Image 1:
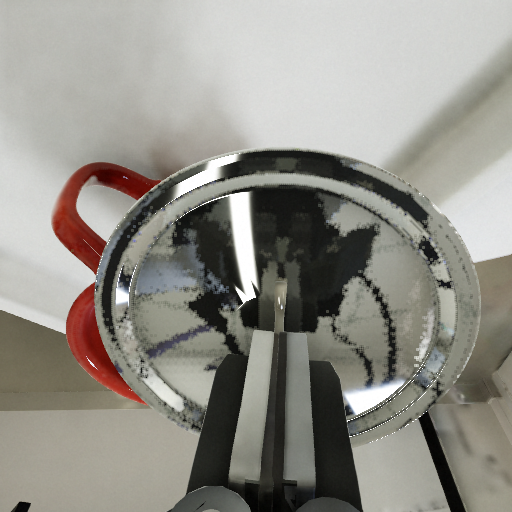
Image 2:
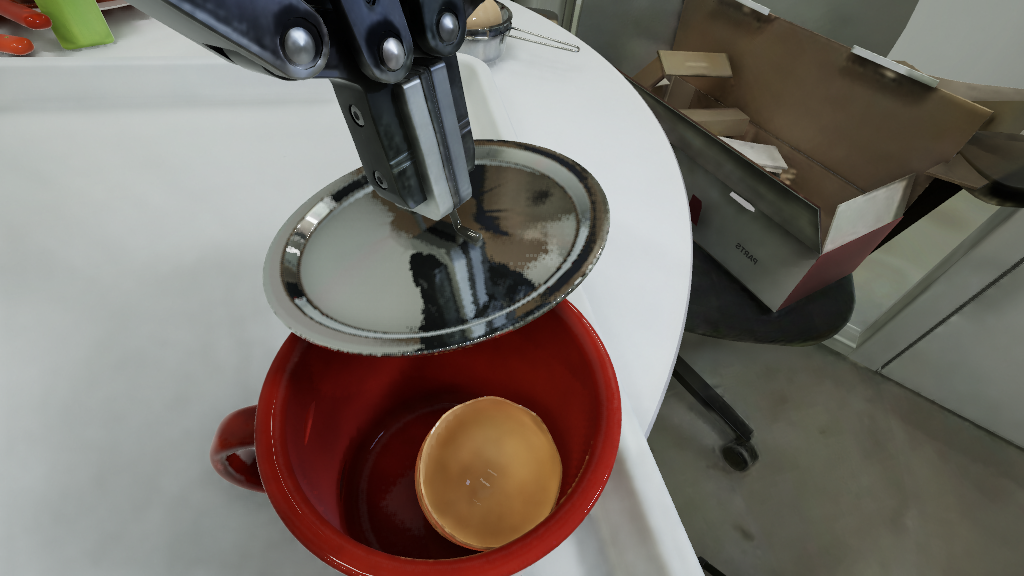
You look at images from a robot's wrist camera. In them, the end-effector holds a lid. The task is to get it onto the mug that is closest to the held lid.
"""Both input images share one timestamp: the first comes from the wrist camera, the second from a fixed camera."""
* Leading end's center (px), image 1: (278, 330)
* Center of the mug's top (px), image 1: (195, 358)
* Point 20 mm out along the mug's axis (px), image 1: (185, 411)
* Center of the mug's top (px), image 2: (448, 380)
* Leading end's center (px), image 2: (440, 231)
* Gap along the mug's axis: 12.3 mm
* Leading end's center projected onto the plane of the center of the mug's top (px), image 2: (441, 259)
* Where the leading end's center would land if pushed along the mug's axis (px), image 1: (276, 298)

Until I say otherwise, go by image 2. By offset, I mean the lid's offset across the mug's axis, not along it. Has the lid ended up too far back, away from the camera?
Yes

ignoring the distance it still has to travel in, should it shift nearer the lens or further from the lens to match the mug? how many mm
nearer the lens, 44.1 mm

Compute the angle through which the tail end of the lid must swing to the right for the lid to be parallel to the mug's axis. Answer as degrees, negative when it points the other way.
11

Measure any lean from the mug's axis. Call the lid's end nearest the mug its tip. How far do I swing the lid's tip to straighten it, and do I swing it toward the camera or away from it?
7°, away from the camera

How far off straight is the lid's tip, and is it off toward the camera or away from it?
7°, toward the camera
